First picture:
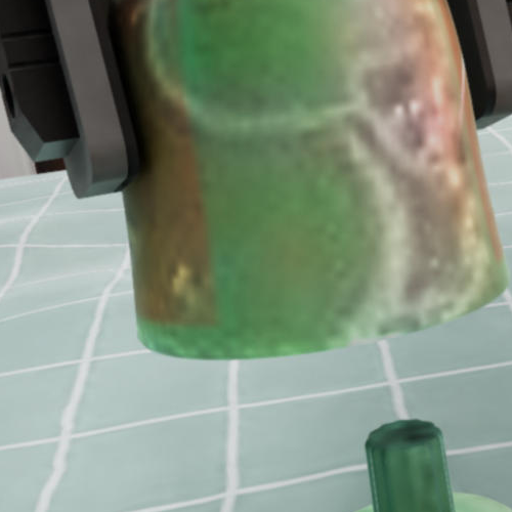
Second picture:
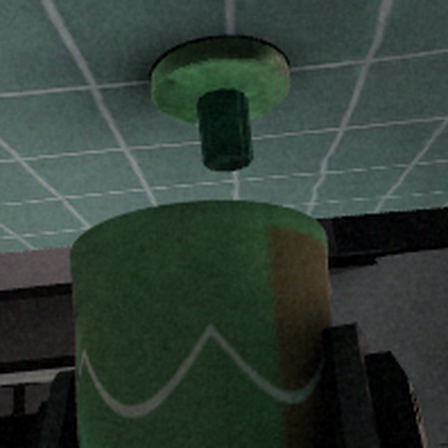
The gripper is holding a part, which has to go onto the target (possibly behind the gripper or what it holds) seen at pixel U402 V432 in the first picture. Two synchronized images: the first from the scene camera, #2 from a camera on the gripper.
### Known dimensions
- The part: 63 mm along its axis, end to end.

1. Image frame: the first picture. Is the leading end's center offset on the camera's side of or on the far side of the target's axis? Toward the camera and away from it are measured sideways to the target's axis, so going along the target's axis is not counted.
far side
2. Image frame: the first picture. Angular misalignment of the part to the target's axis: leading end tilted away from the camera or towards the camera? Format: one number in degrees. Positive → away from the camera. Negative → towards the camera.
-5.8
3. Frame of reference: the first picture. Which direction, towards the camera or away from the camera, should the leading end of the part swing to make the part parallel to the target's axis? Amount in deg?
away, 5.8°
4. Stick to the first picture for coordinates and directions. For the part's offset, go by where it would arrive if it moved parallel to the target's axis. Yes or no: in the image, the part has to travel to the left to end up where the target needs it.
No
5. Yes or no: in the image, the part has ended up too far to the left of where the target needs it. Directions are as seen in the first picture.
Yes
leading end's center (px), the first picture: [326, 308]
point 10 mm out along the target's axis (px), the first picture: [393, 377]
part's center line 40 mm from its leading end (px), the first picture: [285, 56]
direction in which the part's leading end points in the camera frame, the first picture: [0.13, 0.95, 0.30]
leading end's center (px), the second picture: [199, 249]
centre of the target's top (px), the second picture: [228, 165]
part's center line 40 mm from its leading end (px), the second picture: [213, 432]
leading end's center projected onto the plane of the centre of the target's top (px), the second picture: [192, 163]
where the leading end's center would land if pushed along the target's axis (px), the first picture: [347, 433]
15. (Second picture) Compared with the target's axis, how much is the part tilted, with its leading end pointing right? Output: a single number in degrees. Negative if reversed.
0.0
